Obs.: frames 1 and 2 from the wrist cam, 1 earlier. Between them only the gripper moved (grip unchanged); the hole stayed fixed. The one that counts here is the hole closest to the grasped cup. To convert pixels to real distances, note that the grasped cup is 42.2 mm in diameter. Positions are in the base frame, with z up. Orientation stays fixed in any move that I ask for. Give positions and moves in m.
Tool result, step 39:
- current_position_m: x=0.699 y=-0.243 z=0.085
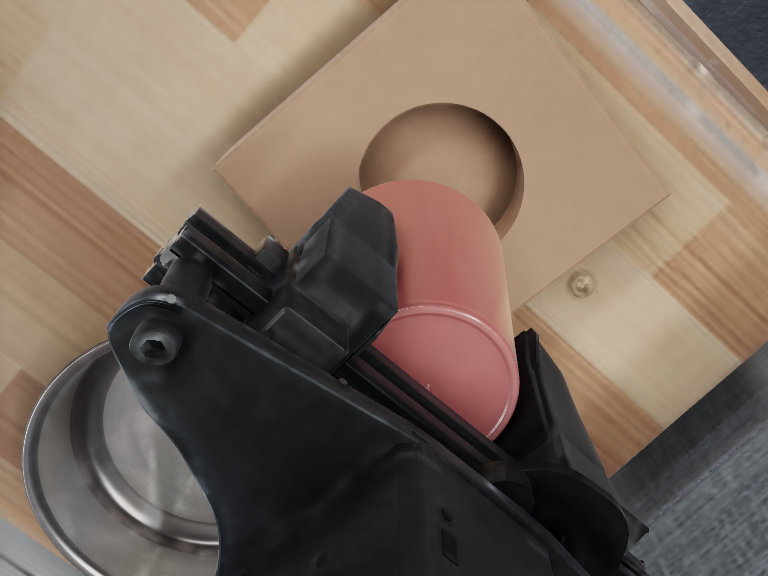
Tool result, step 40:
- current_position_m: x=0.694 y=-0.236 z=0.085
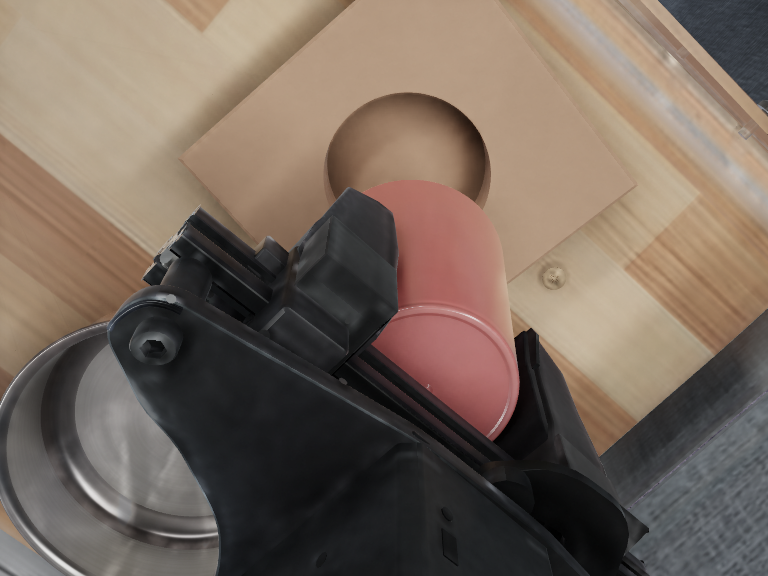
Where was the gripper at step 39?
x=0.699 y=-0.243 z=0.085

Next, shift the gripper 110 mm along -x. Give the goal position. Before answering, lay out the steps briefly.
Now at x=0.694 y=-0.236 z=0.085
Move by x=-0.110 y=0.000 z=0.000
x: 0.694 - 0.110 = 0.584
y: -0.236 + 0.000 = -0.236
z: 0.085 + 0.000 = 0.085
Answer: x=0.584 y=-0.236 z=0.085
